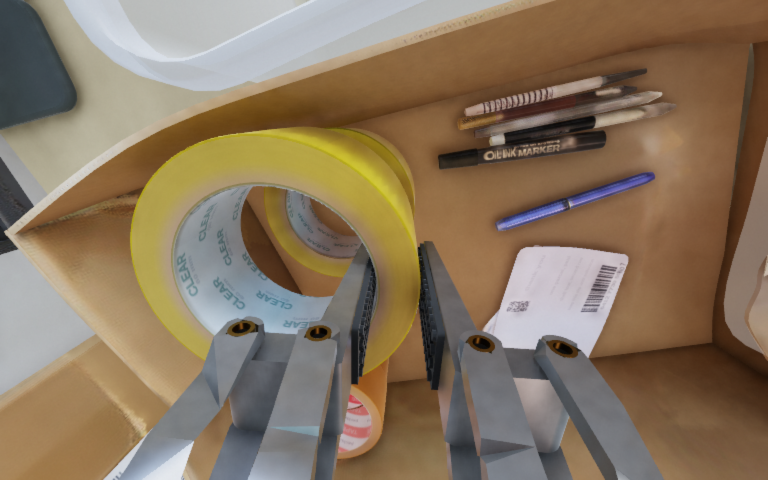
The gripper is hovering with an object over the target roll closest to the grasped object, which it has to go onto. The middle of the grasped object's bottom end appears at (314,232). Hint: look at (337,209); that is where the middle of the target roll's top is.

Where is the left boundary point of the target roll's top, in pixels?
(263,207)
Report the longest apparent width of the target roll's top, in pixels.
157
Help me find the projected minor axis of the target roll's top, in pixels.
145
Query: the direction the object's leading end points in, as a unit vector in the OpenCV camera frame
[0.05, -0.39, 0.92]
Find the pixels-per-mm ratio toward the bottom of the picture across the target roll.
1.2
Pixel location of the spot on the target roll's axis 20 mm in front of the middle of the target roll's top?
(331,216)
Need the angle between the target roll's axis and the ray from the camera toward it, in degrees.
20
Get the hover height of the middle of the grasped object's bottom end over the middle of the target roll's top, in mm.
60.1
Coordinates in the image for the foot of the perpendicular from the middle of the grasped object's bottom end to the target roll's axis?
(313,234)
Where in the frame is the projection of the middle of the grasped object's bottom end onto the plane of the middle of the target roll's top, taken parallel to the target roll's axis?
(338,207)
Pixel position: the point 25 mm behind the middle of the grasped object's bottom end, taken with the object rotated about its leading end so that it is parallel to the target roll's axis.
(299,247)
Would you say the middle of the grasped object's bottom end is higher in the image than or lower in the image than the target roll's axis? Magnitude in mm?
1.2 mm higher
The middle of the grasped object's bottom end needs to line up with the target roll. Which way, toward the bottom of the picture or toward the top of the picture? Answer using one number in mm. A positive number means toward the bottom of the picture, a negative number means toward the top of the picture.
1.2
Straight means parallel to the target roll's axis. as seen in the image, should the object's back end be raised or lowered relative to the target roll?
it should be raised.
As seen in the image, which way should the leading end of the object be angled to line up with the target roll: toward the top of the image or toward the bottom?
bottom
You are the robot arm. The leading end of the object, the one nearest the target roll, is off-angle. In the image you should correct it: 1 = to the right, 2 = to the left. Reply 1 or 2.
1
